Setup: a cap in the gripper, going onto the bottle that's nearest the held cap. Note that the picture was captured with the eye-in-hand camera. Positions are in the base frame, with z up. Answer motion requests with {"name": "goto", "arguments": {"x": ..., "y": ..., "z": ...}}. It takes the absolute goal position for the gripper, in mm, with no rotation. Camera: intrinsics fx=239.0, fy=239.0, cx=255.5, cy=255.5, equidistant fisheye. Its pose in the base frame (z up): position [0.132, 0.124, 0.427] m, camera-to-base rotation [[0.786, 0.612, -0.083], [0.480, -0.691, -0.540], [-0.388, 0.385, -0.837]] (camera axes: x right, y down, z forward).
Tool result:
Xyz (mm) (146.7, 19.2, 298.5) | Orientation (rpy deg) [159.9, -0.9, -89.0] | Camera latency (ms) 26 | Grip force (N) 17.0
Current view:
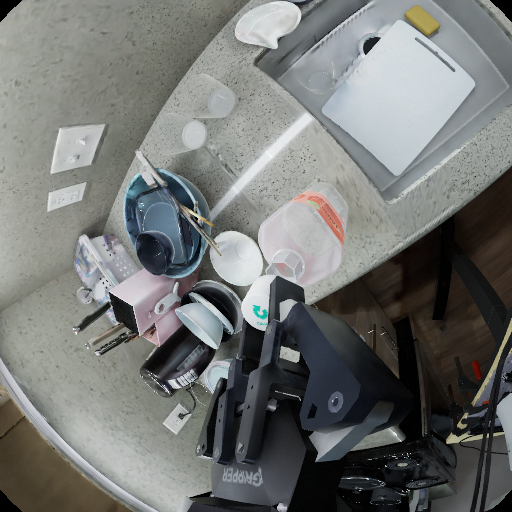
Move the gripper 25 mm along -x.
{"name": "goto", "arguments": {"x": 121.7, "y": 19.2, "z": 298.5}}
